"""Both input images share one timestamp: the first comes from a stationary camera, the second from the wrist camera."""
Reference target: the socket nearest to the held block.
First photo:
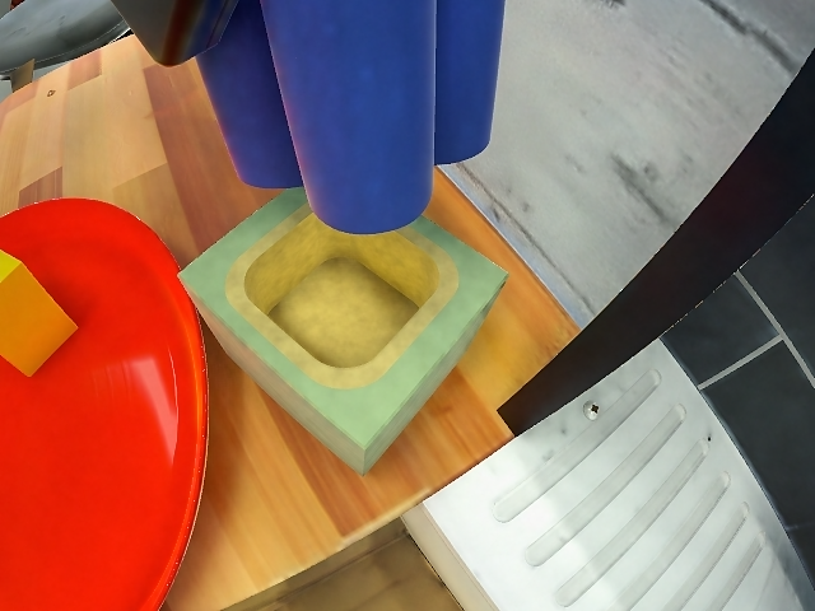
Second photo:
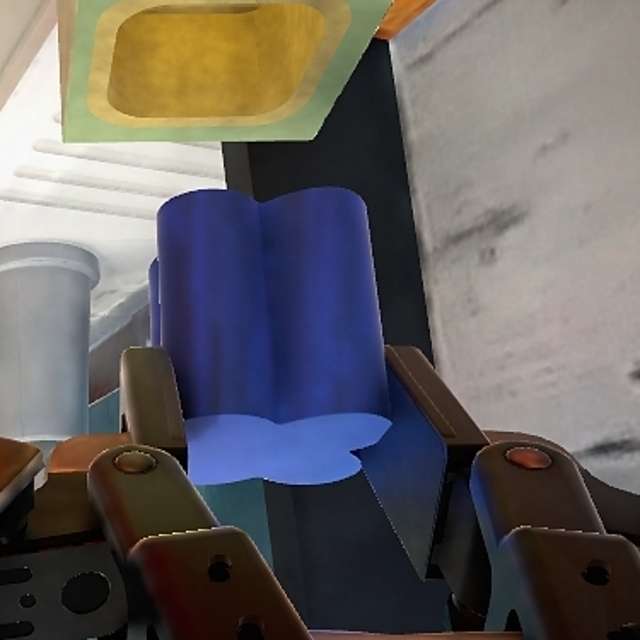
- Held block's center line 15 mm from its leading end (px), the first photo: (352, 63)
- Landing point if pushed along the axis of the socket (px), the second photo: (236, 67)
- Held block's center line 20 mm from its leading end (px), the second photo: (259, 345)

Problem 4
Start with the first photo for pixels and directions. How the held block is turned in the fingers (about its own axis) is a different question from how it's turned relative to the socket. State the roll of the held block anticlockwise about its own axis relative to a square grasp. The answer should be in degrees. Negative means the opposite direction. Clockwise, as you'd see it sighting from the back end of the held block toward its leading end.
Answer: -1
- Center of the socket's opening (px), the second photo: (210, 65)
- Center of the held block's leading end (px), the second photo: (251, 243)

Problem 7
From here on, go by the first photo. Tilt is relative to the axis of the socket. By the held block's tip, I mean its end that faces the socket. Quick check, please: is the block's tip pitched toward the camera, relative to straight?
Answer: Yes

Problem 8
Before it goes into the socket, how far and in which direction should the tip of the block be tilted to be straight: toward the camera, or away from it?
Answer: 4° away from the camera
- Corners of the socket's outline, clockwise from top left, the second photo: (121, 3), (339, 2), (283, 116), (102, 118)
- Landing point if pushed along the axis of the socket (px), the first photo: (358, 264)
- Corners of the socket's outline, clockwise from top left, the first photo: (228, 281), (338, 193), (454, 271), (348, 386)
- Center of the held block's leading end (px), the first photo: (362, 144)

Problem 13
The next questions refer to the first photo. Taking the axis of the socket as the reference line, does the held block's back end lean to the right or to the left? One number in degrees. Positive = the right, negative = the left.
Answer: -7
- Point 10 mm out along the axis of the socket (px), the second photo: (214, 114)
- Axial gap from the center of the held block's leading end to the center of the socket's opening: 35.0 mm
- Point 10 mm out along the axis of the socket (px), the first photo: (340, 248)
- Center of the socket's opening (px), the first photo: (341, 275)

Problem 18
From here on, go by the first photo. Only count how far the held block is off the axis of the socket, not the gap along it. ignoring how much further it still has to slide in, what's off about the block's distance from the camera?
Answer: it's too far

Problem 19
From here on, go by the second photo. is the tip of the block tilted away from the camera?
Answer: yes

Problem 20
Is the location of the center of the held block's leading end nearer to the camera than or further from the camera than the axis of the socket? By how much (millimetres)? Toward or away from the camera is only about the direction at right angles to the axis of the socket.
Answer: 1.9 mm further

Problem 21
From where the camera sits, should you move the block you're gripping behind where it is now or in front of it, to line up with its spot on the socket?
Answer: In front
